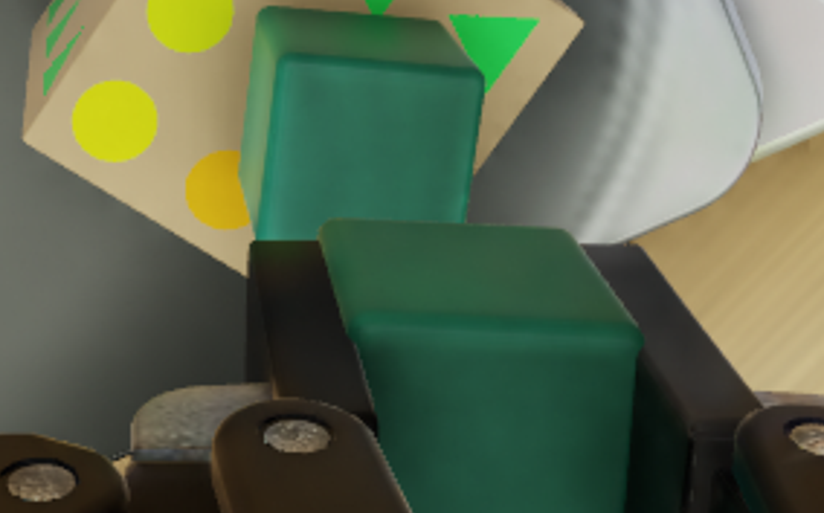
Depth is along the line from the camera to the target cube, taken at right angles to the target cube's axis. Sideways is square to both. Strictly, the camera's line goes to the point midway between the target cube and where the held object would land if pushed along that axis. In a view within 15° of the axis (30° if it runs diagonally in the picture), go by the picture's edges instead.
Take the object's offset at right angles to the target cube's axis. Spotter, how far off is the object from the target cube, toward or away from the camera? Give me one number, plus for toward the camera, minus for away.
-5 mm
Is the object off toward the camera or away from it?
away
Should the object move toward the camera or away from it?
toward
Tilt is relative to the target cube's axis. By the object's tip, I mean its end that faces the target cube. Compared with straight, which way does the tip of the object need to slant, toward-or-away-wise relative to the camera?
Toward the camera
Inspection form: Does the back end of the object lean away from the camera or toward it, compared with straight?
The back end leans 1.9° toward the camera.
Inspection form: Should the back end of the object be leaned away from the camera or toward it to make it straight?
The back end should be leaned 1.9° away from the camera.
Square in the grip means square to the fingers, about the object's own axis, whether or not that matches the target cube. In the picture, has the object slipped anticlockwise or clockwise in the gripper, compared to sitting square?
clockwise
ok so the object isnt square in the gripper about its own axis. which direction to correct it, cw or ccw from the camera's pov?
ccw
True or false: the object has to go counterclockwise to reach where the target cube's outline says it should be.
False.
